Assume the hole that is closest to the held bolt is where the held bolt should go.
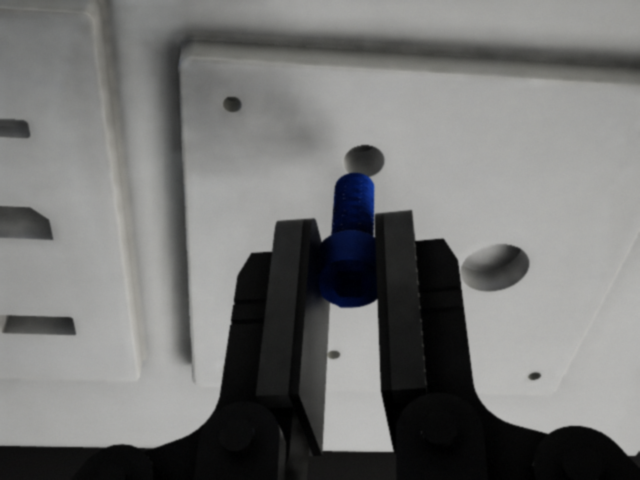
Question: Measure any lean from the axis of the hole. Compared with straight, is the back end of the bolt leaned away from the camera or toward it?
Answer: Toward the camera
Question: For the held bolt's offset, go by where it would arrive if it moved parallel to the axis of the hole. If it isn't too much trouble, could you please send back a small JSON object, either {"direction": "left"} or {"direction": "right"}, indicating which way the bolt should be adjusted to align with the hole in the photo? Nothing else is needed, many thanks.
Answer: {"direction": "right"}
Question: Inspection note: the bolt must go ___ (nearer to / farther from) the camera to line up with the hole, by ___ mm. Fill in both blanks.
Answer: Farther from, 2.1 mm
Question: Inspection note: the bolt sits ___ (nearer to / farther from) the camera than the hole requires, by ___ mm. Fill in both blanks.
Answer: Nearer to, 2.1 mm
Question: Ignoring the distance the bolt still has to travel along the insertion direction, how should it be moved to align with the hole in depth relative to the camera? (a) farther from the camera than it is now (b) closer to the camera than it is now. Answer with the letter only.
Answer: a
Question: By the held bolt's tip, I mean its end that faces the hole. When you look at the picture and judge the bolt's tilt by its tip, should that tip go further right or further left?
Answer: The tip should go further left.
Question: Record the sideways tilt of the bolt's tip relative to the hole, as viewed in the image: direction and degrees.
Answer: Right, 5.2°
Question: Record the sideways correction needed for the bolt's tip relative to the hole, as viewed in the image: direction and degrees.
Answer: Left, 5.2°
